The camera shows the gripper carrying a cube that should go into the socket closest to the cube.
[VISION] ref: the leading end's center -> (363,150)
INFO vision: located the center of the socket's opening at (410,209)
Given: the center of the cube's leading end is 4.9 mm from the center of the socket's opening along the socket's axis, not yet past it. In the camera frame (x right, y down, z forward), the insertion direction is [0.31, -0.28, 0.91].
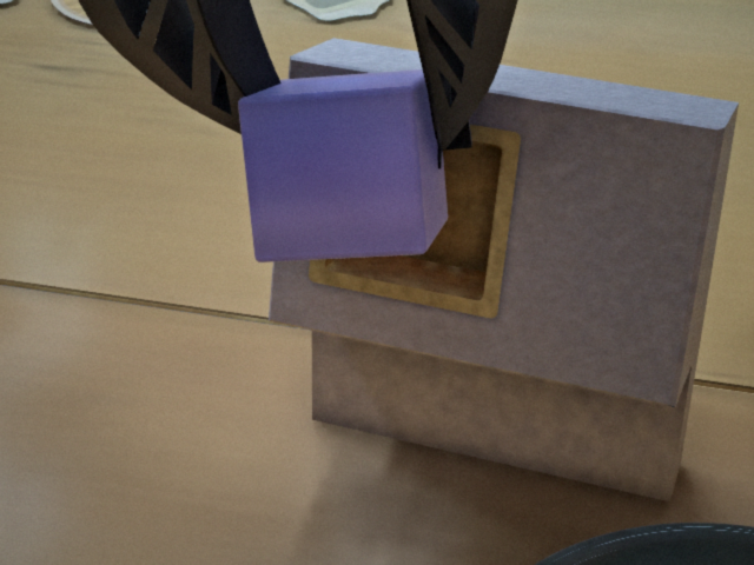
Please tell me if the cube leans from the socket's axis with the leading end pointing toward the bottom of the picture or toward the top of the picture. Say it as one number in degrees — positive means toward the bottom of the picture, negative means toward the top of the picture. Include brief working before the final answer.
Leading end at (363,150)
20 mm back along its center line: (341,168)
If it were straight, that would be at (326,174)
The difference has a component of 6.5 px toward the top of the picture
At about 5.69 px/mm, that's 6.5 / 5.69 = 1.1 mm
Its tail end leans asin(1.1 / 20) = 3° that way, so its leading end points toward the bottom of the picture
Final answer: 3

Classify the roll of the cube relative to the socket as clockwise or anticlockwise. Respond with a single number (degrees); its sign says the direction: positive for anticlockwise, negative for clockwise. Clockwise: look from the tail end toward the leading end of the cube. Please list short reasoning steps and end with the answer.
Across its leading end, its midline runs from (356,73) to (370,225)
Matched to the socket, that would run from (372,74) to (354,224)
So it's rolled about 12° anticlockwise
Final answer: 12

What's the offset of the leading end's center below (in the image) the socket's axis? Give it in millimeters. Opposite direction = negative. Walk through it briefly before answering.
Leading end at (363,150), socket at (410,209)
Gap along the axis ≈ 4.9 mm
Pushed straight in, it lands at (371,144)
Its miss has a component of 62.1 px toward the top of the picture
Scale that way ≈ 5.21 px/mm
Offset = 62.1 / 5.21 = 11.9 mm
Final answer: -11.9

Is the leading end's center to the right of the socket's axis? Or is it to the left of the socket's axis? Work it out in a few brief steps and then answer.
Leading end at (363,150), socket at (410,209)
Gap along the axis ≈ 4.9 mm
Pushed straight in, it lands at (371,144)
Its miss has a component of 39.5 px to the left
Scale that way ≈ 5.12 px/mm
Offset = 39.5 / 5.12 = 7.7 mm
Final answer: left

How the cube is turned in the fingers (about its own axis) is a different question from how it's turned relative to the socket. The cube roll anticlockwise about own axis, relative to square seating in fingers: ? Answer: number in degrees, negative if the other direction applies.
-1
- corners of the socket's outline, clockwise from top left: (338,117), (502,146), (482,301), (324,269)
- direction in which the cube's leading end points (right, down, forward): [0.18, -0.24, 0.96]
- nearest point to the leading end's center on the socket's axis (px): (403,216)
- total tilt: 9°
